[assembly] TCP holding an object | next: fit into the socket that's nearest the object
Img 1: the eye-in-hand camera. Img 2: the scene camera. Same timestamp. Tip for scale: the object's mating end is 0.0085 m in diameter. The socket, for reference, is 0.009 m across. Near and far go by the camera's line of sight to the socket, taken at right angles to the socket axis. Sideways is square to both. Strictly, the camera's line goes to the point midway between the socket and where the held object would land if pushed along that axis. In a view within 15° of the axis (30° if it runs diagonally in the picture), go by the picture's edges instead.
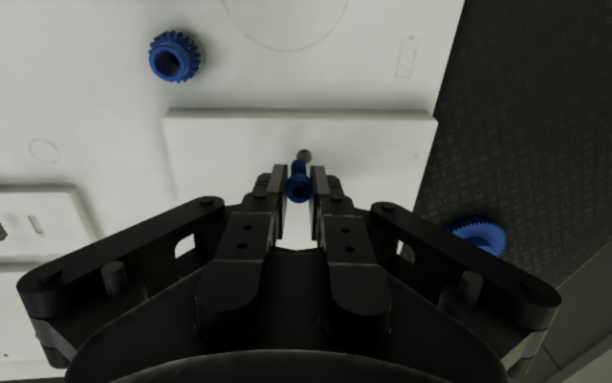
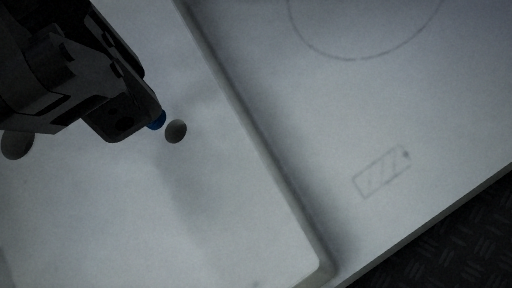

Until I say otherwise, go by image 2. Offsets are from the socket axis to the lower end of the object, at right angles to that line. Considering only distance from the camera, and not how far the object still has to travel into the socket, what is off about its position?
It is too far from the camera
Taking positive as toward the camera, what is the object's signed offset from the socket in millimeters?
-4 mm
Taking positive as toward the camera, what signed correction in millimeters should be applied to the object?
+4 mm
